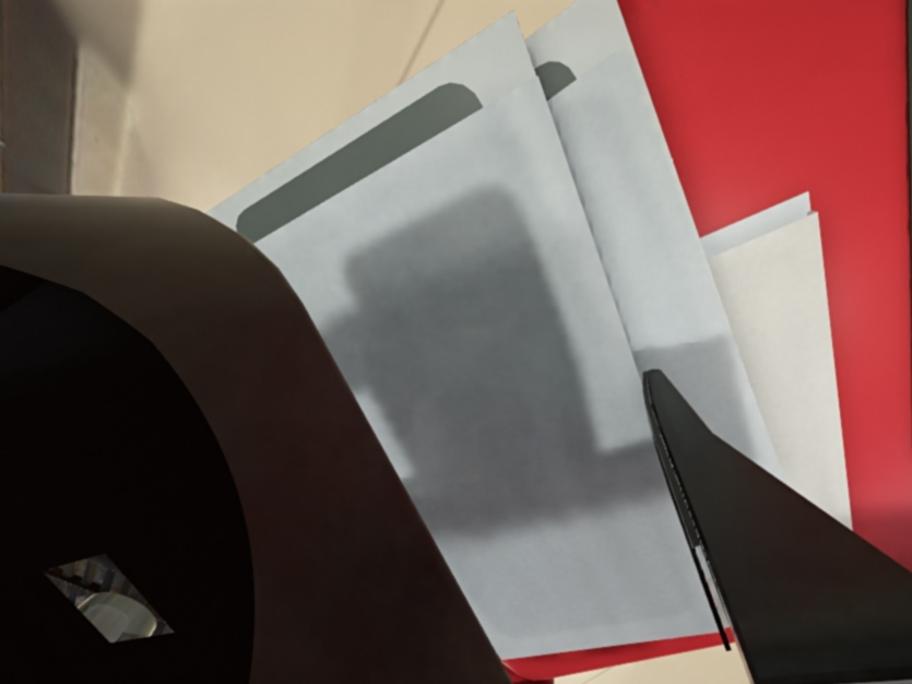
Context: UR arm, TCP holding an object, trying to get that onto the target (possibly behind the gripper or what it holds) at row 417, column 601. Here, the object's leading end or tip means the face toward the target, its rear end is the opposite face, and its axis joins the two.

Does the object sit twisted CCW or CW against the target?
It sits twisted 6° CW.

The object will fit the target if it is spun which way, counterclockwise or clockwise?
counterclockwise

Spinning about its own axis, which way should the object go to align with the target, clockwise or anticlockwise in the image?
It should go anticlockwise.

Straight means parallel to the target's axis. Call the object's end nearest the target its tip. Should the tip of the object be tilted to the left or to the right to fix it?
The tip should be tilted to the left.

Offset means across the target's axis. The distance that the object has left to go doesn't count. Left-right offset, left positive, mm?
29.1 mm

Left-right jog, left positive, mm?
-29.1 mm

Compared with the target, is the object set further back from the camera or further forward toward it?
Further back
